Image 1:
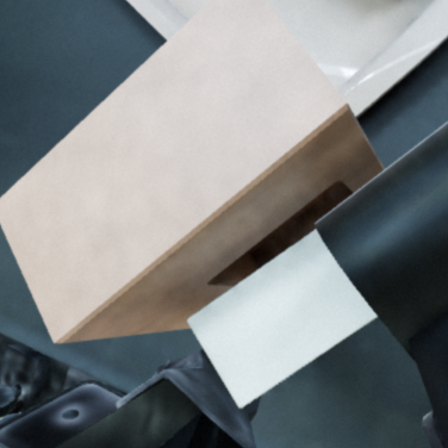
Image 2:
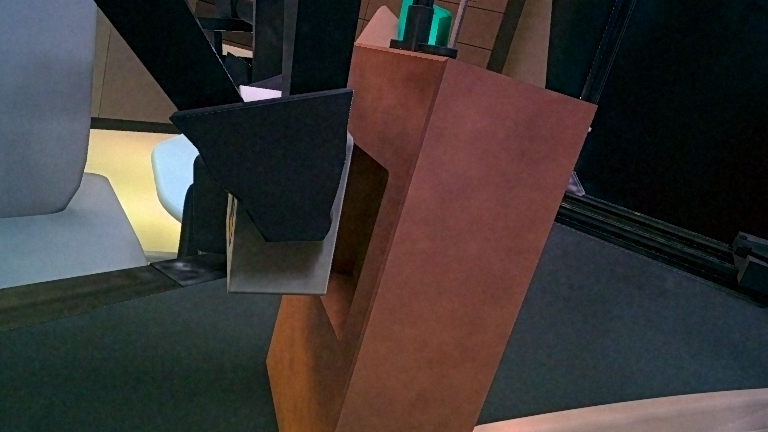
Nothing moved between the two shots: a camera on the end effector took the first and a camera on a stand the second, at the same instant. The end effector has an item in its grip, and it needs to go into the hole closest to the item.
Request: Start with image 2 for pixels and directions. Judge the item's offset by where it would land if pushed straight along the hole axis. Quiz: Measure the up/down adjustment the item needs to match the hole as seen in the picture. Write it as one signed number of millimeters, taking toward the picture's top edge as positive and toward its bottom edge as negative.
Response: -8.3 mm
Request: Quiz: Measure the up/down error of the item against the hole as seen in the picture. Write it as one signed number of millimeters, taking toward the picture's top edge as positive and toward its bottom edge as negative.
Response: +8.3 mm
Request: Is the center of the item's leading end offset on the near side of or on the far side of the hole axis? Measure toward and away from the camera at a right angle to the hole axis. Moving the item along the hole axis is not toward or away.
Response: far side
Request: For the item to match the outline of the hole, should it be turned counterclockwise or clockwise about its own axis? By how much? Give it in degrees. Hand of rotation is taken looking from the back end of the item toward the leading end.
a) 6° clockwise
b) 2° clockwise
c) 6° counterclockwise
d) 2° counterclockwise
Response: c
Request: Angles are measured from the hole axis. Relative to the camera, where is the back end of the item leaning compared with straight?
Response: Away from the camera
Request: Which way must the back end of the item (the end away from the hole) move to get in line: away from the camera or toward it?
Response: Toward it
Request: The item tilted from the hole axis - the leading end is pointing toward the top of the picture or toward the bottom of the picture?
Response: up
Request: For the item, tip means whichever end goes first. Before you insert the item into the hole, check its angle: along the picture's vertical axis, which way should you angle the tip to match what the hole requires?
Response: Down
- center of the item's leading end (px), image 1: (277, 270)
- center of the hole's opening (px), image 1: (299, 243)
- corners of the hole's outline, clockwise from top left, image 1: (204, 284), (339, 178), (372, 211), (272, 288)
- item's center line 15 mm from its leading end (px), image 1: (311, 322)
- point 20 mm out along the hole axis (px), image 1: (342, 308)
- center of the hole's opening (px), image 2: (341, 228)
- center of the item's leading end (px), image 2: (326, 190)
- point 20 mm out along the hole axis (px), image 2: (257, 214)
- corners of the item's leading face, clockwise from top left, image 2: (325, 96), (356, 139), (327, 298), (304, 225)
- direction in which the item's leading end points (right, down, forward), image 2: [0.94, 0.07, 0.32]
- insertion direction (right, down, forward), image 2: [0.91, 0.17, 0.38]
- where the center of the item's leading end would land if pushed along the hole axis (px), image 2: (342, 193)
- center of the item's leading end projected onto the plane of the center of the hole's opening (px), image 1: (268, 257)
